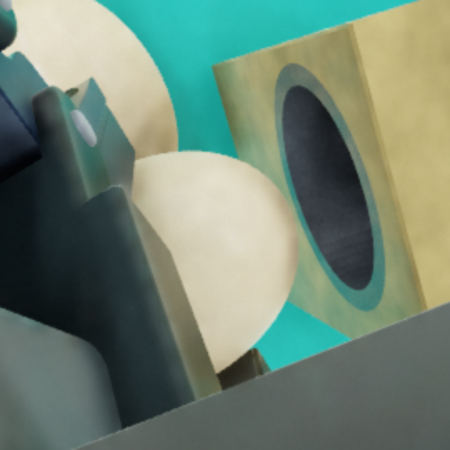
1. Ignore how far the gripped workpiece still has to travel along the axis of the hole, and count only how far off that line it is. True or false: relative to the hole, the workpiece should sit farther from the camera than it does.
True
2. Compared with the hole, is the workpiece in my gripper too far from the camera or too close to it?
It's too close to the camera.
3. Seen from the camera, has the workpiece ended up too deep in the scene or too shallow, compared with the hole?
Too shallow
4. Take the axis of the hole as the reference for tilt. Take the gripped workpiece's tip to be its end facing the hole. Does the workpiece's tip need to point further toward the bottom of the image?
Yes
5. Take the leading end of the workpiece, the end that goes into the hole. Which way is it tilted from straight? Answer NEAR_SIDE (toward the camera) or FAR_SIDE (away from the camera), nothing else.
NEAR_SIDE
